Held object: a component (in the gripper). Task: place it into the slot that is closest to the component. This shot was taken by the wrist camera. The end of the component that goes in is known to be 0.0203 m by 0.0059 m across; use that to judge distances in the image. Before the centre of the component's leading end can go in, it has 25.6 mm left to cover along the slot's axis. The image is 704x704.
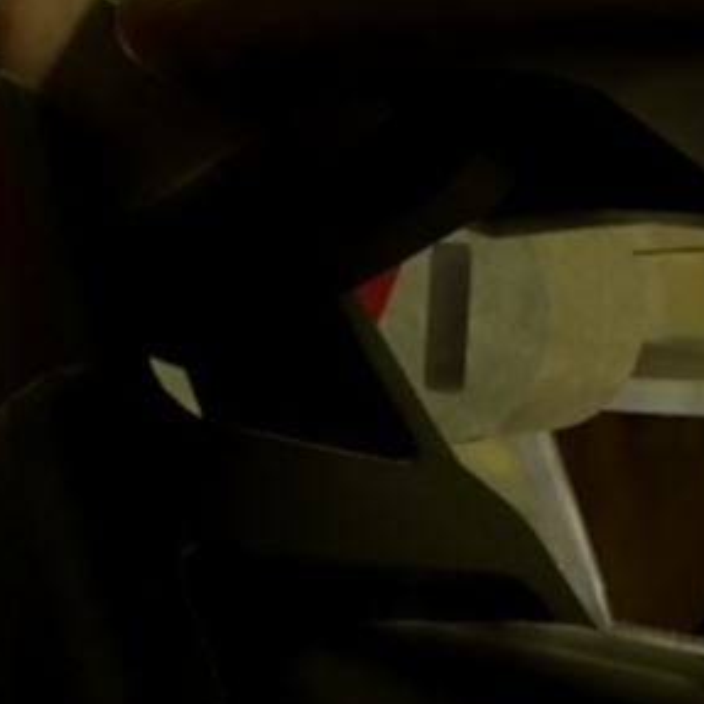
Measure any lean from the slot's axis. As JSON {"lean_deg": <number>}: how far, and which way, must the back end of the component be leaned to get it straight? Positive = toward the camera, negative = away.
{"lean_deg": -7}
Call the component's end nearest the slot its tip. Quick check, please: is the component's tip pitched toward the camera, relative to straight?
No
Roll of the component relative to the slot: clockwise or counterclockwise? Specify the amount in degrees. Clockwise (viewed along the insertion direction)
Clockwise, 14°
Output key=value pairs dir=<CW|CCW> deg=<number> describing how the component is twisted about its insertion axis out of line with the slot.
dir=CW deg=14
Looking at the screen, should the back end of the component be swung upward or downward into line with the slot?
downward
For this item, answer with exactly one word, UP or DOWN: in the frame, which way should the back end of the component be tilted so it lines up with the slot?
DOWN
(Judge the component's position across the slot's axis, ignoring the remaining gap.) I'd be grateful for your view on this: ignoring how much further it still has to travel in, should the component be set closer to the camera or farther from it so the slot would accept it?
farther
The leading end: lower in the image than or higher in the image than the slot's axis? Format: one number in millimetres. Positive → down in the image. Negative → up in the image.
-1
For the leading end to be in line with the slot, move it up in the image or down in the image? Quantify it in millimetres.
Down, 1 mm
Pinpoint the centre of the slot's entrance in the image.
[447, 317]
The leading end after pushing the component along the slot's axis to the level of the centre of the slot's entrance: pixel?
[500, 307]
